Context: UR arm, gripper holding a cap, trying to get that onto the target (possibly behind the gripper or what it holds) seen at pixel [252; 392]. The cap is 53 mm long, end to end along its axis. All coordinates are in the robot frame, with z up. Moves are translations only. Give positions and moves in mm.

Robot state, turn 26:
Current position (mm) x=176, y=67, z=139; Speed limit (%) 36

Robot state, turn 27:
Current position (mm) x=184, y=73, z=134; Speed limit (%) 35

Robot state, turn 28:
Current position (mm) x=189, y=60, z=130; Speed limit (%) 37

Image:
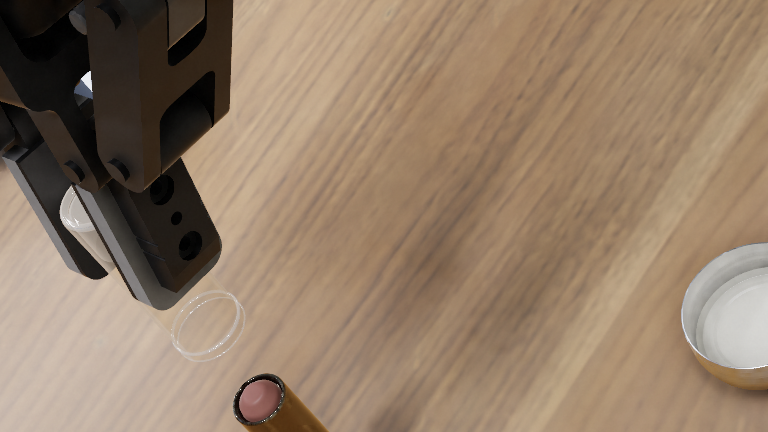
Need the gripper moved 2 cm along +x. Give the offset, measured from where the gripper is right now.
x=20, y=0, z=0
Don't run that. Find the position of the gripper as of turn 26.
x=176, y=67, z=139
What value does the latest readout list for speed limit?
37%
